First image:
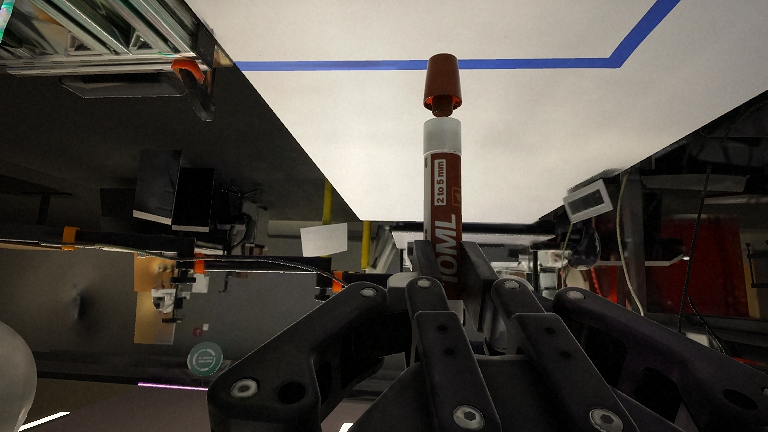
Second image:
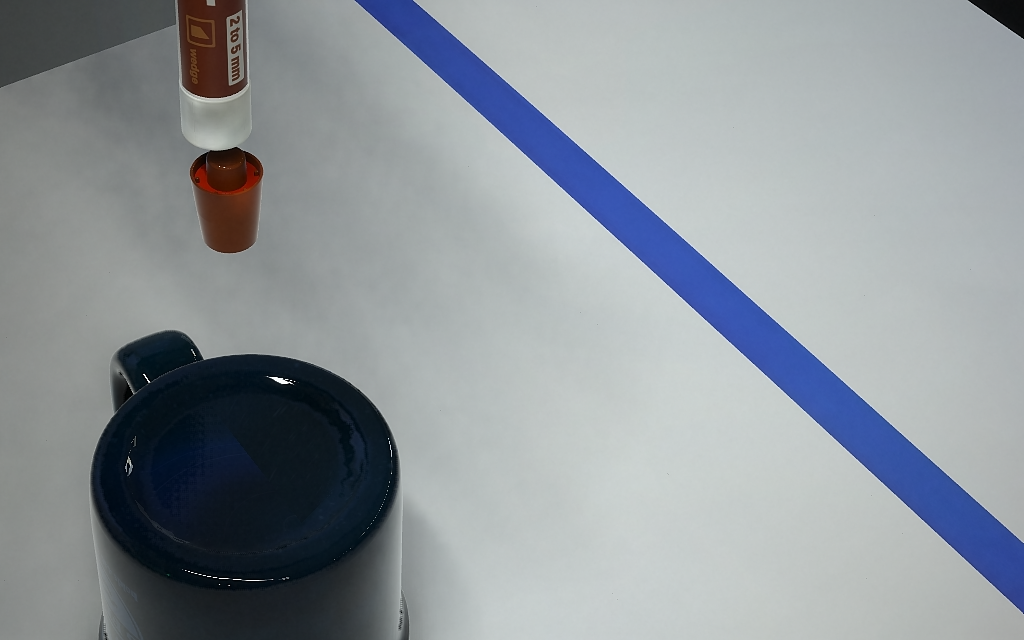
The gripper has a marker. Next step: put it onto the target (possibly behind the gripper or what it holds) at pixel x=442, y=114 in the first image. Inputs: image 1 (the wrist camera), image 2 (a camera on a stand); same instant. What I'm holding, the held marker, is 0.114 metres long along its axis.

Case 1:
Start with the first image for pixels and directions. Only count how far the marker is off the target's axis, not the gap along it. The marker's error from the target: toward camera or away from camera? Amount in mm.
Toward camera, 3.3 mm.

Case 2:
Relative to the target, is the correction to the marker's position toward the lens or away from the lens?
Away from the lens
